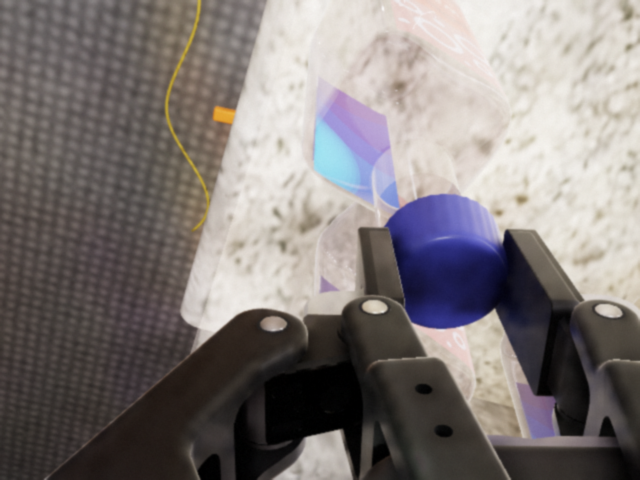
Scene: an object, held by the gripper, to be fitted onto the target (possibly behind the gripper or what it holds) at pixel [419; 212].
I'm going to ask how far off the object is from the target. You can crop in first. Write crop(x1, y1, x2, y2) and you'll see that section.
crop(280, 110, 520, 350)
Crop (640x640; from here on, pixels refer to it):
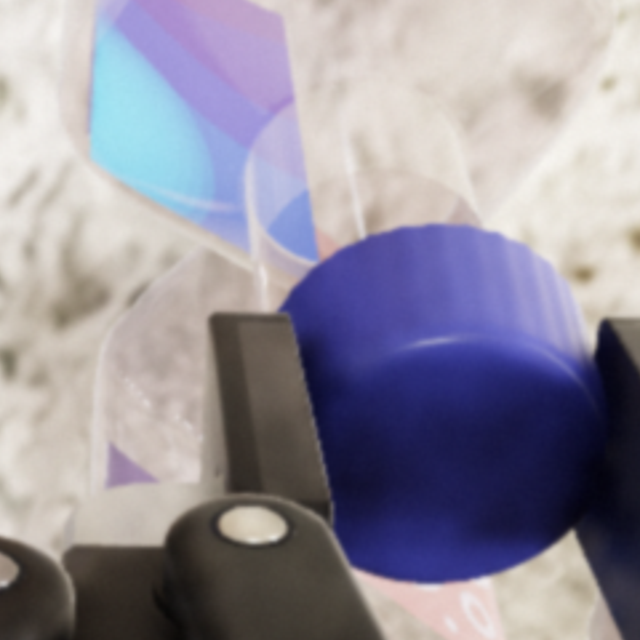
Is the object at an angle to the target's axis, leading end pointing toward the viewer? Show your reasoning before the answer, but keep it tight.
Leading end at (423, 359)
10 mm back along its center line: (437, 423)
If it were straight, that would be at (437, 420)
The difference has a component of 2.5 px away from the viewer
At about 8.64 px/mm, that's 2.5 / 8.64 = 0.3 mm
Its back end leans asin(0.3 / 10) = 2° that way, so its leading end points toward the viewer
Answer: Yes
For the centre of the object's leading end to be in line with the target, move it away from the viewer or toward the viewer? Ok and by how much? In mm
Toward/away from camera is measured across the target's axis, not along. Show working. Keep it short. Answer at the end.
Leading end at (423, 359), target at (372, 272)
Gap along the axis ≈ 23.8 mm
Pushed straight on, it lands at (396, 233)
Its miss has a component of 34.2 px toward the viewer
Scale that way ≈ 7.86 px/mm
Offset = 34.2 / 7.86 = 4.4 mm
Answer: Away, 4.4 mm
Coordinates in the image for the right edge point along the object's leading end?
(585, 327)
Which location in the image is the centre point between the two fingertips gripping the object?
(436, 415)
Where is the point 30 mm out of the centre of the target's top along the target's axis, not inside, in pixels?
(403, 439)
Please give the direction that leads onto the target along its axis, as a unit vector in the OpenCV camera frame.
[0.02, -0.56, 0.83]
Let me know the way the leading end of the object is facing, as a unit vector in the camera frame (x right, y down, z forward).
[0.01, -0.59, 0.81]
